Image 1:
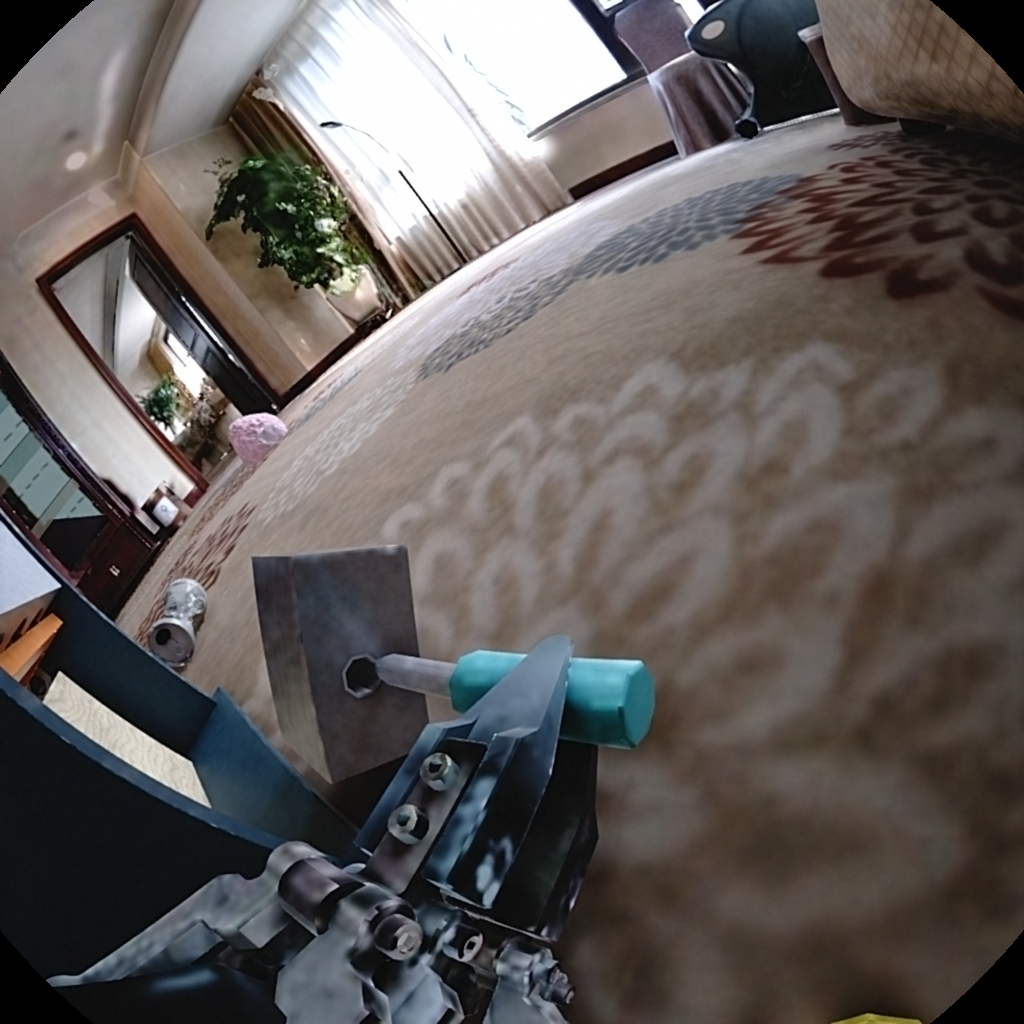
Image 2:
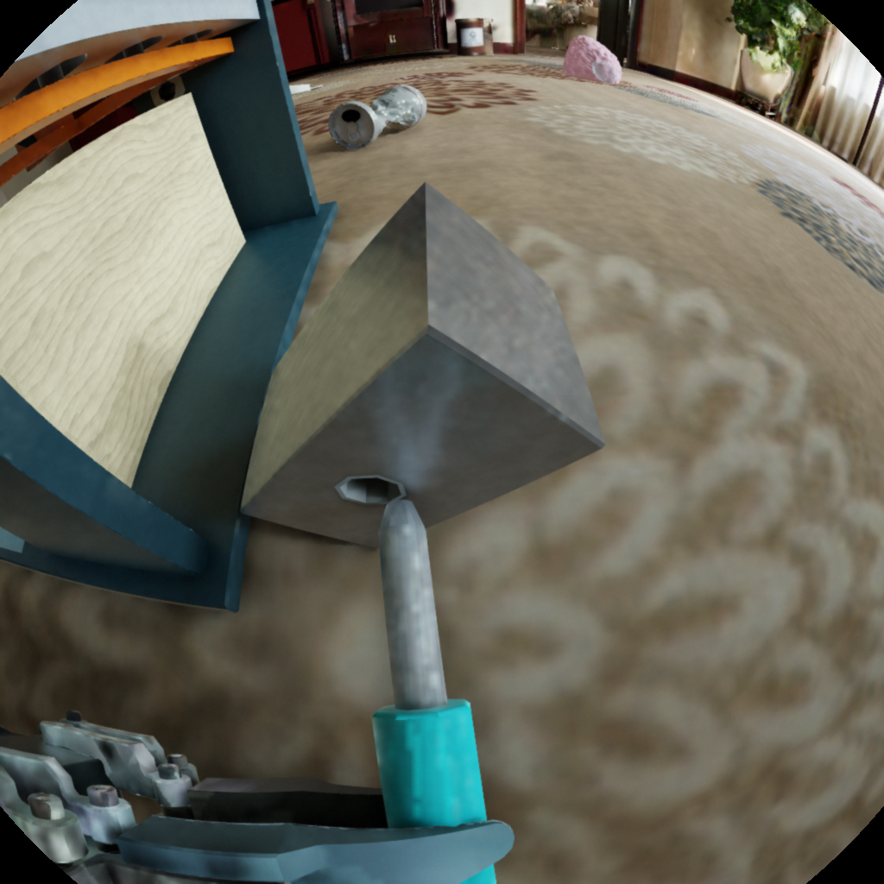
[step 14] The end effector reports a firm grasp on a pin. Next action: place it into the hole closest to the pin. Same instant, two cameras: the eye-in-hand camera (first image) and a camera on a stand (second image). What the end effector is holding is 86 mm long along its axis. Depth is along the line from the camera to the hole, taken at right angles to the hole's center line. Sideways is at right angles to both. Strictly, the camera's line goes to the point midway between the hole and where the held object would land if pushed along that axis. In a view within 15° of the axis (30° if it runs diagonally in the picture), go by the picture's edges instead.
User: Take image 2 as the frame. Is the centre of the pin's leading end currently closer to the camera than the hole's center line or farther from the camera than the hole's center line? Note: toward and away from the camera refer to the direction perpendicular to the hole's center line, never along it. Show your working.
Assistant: Image 2: leading end at (400, 503), hole at (370, 491)
Image 1: leading end at (380, 666), hole at (362, 675)
Let g be the gap along the axis, d the offset away from image 2's camera, and s the offset to the right in image 2
s ≈ 6.0 mm
In image 2 it looks 2.2 mm out along the axis: 0.91 g + 0.42 d - 0.02 s = 2.2
In image 1 it looks 4.1 mm out along the axis: 0.52 g + 0.79 d + 0.32 s = 4.1
Solving: g = 1.8 mm, d = 1.6 mm
Final answer: farther
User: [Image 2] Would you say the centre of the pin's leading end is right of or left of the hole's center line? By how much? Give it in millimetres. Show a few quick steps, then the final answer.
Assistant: Leading end at (400, 503), hole at (370, 491)
Gap along the axis ≈ 1.8 mm
Pushed straight in, it lands at (400, 495)
Its miss has a component of 29.3 px right
Scale that way ≈ 4.91 px/mm
Offset = 29.3 / 4.91 = 6.0 mm
Final answer: right, 6.0 mm
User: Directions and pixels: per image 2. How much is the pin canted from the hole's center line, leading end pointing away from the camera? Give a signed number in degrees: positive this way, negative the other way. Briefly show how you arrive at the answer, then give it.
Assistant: Leading end at (400, 503)
50 mm back along its center line: (428, 756)
If it were straight, that would be at (404, 758)
The difference has a component of 1.2 px farther from the camera
At about 1.29 px/mm, that's 1.2 / 1.29 = 0.9 mm
Its tail end leans asin(0.9 / 50) = 1° that way, so its leading end points closer to the camera
Final answer: -1
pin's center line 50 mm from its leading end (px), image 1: (501, 689)
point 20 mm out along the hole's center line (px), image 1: (396, 689)
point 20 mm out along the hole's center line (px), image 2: (367, 589)
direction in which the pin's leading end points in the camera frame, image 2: [-0.12, -0.86, 0.50]
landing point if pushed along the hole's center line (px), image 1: (377, 665)
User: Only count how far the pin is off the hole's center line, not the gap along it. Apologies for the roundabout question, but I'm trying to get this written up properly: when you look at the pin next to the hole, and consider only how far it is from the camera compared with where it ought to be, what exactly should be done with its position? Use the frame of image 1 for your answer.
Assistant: Move it closer to the camera
